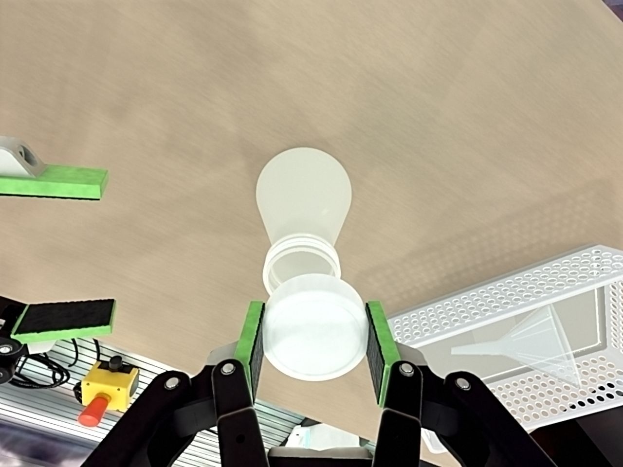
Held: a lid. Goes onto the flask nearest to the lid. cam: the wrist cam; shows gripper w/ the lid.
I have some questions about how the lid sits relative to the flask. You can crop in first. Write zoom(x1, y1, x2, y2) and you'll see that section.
zoom(200, 200, 400, 400)
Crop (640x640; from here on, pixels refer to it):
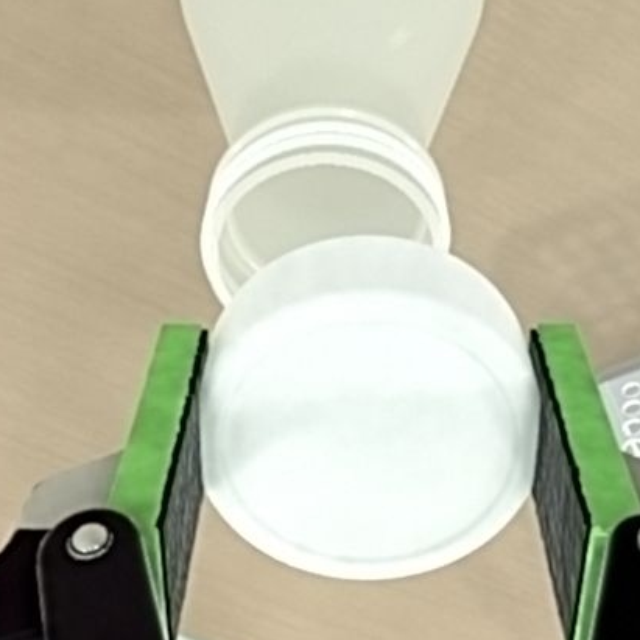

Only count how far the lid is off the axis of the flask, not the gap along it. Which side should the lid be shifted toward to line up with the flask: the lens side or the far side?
the lens side

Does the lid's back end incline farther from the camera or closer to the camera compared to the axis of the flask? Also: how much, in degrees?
closer, 5°

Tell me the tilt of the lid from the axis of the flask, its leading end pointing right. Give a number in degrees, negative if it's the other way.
1
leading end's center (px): (367, 374)
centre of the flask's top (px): (327, 259)
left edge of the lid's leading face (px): (207, 375)
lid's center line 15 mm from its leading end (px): (368, 433)
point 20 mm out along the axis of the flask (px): (326, 327)
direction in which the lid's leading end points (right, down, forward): [-0.01, -0.36, 0.93]
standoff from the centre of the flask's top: 23.3 mm
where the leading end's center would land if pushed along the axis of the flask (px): (364, 290)
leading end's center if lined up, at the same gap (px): (325, 340)
